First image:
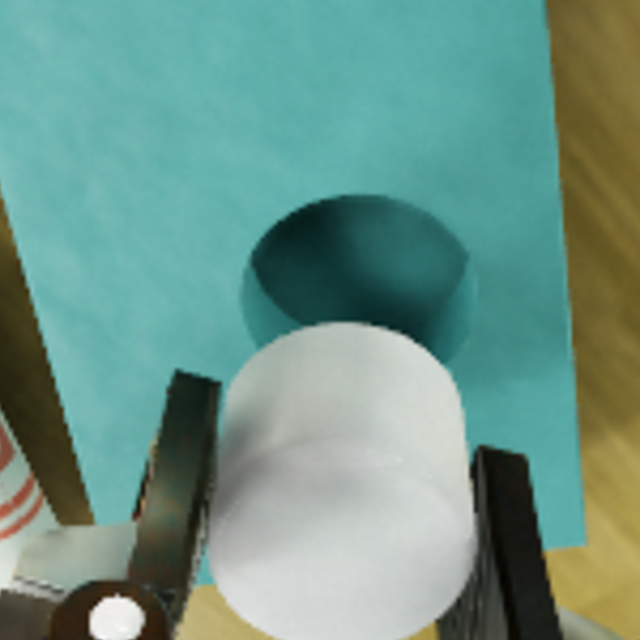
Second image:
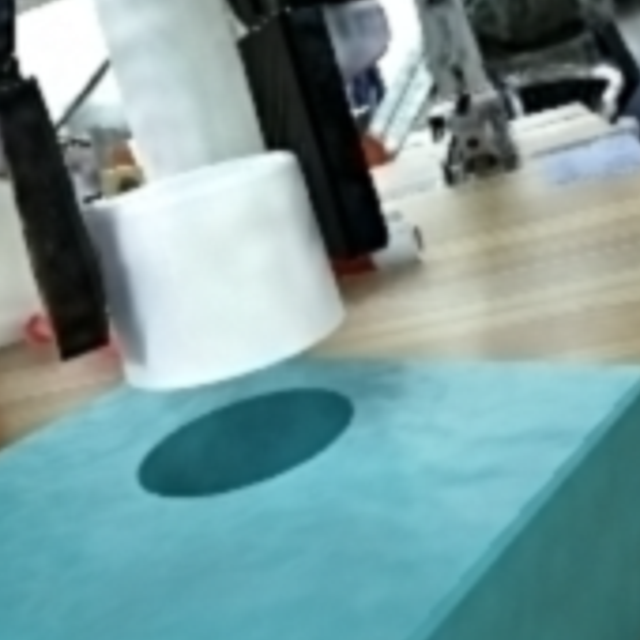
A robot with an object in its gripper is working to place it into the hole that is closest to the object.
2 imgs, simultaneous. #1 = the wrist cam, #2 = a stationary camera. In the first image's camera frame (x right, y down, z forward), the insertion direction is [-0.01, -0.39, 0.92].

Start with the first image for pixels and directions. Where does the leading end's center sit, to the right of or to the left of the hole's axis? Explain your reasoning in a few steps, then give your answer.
Leading end at [342, 423], hole at [359, 299]
Gap along the axis ≈ 17.4 mm
Pushed straight in, it lands at [344, 352]
Its miss has a component of 14.0 px to the left
Scale that way ≈ 6.44 px/mm
Offset = 14.0 / 6.44 = 2.2 mm
Final answer: left

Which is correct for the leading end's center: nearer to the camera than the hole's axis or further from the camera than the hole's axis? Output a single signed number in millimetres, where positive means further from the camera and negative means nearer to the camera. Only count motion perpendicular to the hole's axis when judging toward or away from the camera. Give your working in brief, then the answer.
The first image: leading end at [342, 423], hole at [359, 299]
The second image: leading end at [236, 343], hole at [245, 437]
Let g be the gap along the axis, d the offset away from the first image's camera, and s the offset to the right in the first image
s ≈ -2.2 mm
In the first image it looks 17.6 mm out along the axis: 0.54 g + 0.84 d + 0.01 s = 17.6
In the second image it looks 13.0 mm out along the axis: 0.94 g - 0.3 d + 0.16 s = 13.0
Solving: g = 17.3 mm, d = 9.8 mm
Final answer: +9.8
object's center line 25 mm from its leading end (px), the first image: [342, 552]
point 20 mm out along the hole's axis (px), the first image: [358, 377]
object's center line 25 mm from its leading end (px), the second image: [191, 184]
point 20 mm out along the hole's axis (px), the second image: [210, 318]
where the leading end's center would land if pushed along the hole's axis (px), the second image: [269, 454]

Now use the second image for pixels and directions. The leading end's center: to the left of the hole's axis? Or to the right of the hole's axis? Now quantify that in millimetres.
right, 2.8 mm

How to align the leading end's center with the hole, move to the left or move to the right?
left

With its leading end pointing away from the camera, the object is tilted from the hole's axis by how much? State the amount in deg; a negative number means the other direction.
0

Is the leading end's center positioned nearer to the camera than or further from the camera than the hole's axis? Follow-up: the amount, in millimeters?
nearer, 9.7 mm

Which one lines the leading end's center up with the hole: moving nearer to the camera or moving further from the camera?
further
